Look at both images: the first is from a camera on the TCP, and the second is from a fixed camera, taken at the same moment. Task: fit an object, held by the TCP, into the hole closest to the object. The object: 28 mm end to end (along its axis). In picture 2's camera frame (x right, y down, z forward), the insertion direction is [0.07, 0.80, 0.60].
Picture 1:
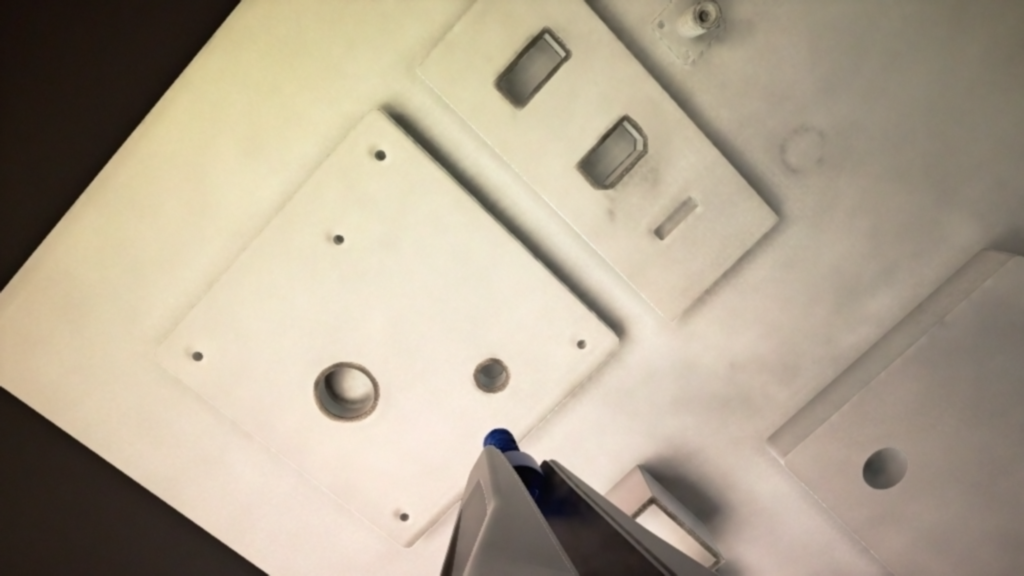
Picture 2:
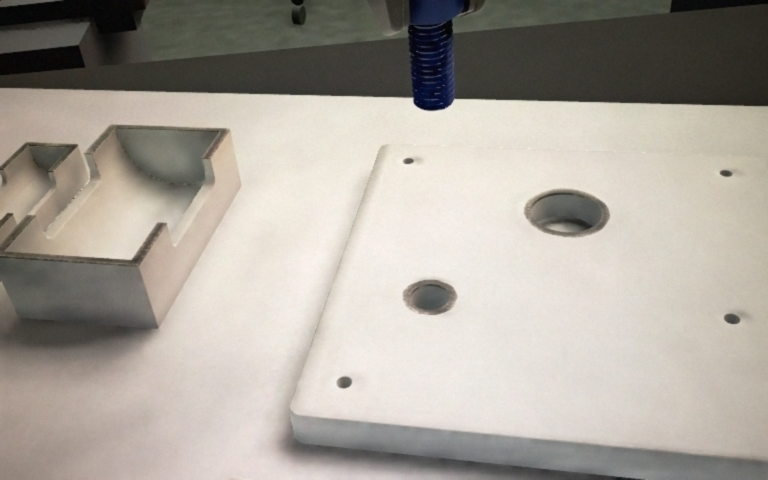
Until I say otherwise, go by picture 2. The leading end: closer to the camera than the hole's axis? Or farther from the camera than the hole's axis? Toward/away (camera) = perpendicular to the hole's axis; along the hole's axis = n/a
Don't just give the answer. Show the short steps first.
Picture 2: leading end at (434, 100), hole at (429, 296)
Picture 1: leading end at (498, 442), hole at (492, 376)
Let g be the gap along the axis, d the offset away from picture 2's camera, and s the offset to the right in picture 2
s ≈ 2.8 mm
In picture 2 it looks 37.8 mm out along the axis: 0.75 g + 0.66 d - 0.01 s = 37.8
In picture 1 it looks 0.2 mm across the axis (right is positive): -0.63 d - 0.77 s = 0.2
Solving: g = 53.7 mm, d = -3.7 mm
Answer: Closer
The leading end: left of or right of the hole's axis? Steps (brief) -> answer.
Leading end at (434, 100), hole at (429, 296)
Gap along the axis ≈ 53.4 mm
Pushed straight in, it lands at (442, 306)
Its miss has a component of 11.7 px right
Scale that way ≈ 4.25 px/mm
Offset = 11.7 / 4.25 = 2.8 mm
Answer: Right
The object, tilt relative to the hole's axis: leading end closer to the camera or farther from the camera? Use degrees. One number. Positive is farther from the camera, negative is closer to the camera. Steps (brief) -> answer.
If it were straight, the object would be seen about 63° from end-on
It's seen about 54° from end-on
Its rear end leans 63 - 54 = 9° closer to the camera, so its leading end points farther from the camera
Answer: 9
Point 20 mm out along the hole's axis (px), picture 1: (494, 401)
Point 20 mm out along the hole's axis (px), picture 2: (426, 228)
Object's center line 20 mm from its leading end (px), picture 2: (428, 6)
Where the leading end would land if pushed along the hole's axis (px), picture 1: (491, 363)
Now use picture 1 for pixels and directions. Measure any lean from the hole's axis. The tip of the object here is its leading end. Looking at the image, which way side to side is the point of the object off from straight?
Left
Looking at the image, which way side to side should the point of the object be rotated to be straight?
Right
